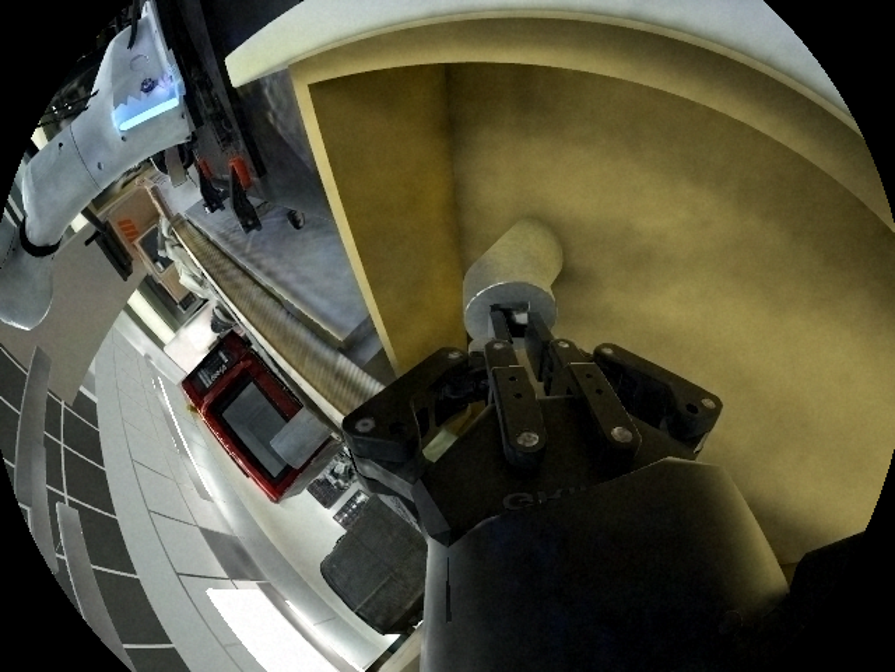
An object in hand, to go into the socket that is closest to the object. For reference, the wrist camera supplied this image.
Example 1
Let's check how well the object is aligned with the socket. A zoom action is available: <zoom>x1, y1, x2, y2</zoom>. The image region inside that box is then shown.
<zoom>440, 230, 580, 370</zoom>
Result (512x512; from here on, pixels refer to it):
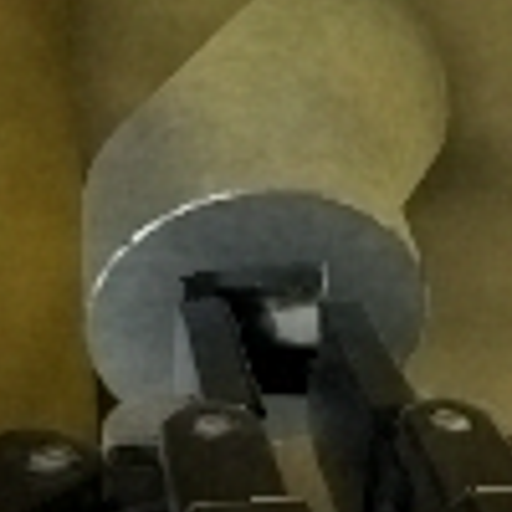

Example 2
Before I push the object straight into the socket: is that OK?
Not yet. Tilt the object's tail end 4° away from the camera, pivoting on its leading end. Roll it 9° counterclockwise, as seen from its tail end. Then guide it straight in.

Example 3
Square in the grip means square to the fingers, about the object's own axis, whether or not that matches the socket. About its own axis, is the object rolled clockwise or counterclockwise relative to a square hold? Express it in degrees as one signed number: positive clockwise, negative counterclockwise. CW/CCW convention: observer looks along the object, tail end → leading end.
1

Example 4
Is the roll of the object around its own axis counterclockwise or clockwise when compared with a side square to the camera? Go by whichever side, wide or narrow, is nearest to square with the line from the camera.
clockwise
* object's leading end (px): x=265, y=339
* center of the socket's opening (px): x=259, y=330
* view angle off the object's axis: 40°
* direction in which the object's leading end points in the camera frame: [0.05, -0.67, 0.74]
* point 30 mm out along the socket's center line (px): x=284, y=478
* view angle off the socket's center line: 44°
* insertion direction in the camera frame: [0.02, -0.72, 0.69]
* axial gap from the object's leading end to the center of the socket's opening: 4 mm
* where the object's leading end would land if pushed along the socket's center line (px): x=261, y=321
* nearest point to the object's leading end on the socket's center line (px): x=262, y=348
